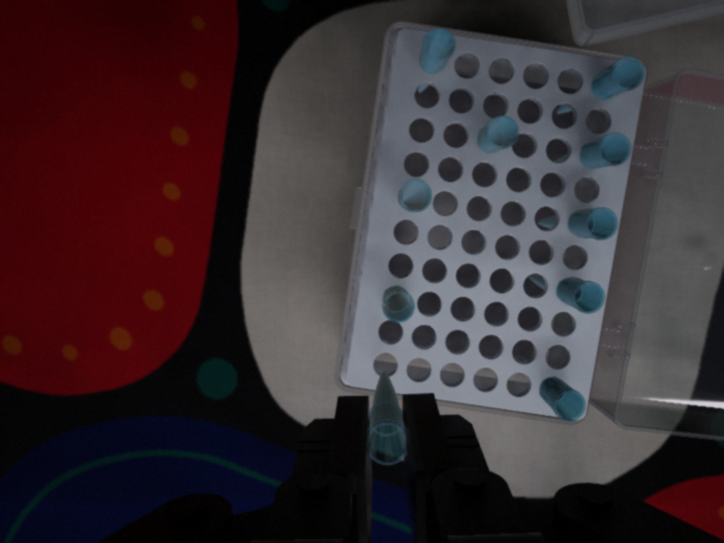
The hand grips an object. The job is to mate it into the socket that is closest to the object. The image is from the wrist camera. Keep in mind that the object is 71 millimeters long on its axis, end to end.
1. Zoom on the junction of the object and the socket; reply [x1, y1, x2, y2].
[330, 320, 430, 420]
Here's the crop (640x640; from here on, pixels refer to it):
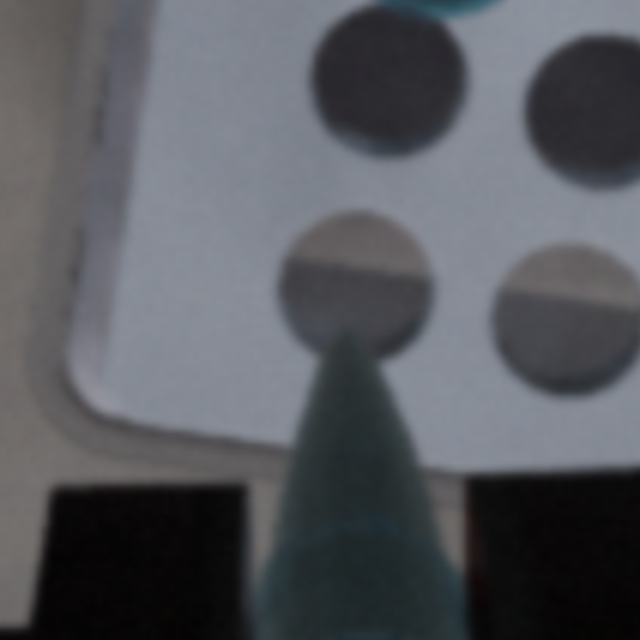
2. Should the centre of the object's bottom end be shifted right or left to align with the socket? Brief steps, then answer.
Leading end at (346, 341), socket at (357, 287)
Gap along the axis ≈ 4.3 mm
Pushed straight in, it lands at (344, 322)
Its miss has a component of 12.6 px left
Scale that way ≈ 20.42 px/mm
Offset = 12.6 / 20.42 = 0.6 mm
Answer: Right
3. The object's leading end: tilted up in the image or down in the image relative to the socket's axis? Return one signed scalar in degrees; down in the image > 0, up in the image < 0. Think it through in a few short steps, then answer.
Leading end at (346, 341)
50 mm back along its center line: (360, 613)
If it were straight, that would be at (380, 637)
The difference has a component of 24.1 px up in the image
At about 26.32 px/mm, that's 24.1 / 26.32 = 0.9 mm
Its rear end leans asin(0.9 / 50) = 1° that way, so its leading end points down in the image
Answer: 1
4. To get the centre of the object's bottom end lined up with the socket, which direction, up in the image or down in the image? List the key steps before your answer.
Leading end at (346, 341), socket at (357, 287)
Gap along the axis ≈ 4.3 mm
Pushed straight in, it lands at (344, 322)
Its miss has a component of 35.4 px down in the image
Scale that way ≈ 19.96 px/mm
Offset = 35.4 / 19.96 = 1.8 mm
Answer: Up
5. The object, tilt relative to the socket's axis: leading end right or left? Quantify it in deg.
Right, 1°
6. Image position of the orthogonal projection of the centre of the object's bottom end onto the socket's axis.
(359, 305)
